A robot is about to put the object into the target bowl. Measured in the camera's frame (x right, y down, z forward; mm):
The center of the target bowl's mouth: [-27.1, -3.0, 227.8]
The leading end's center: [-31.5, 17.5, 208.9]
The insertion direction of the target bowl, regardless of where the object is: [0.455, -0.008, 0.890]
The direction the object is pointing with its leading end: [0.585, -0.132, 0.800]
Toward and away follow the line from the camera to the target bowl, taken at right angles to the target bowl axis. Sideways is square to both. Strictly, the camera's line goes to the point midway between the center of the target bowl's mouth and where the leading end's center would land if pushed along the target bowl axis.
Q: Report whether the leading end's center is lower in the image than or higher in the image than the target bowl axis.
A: Lower

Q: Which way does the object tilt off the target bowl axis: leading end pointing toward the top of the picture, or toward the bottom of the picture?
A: Up

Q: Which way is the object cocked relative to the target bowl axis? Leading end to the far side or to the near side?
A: Near side

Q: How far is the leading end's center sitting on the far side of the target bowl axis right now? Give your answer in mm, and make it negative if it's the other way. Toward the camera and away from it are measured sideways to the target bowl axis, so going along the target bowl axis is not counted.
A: -3.3
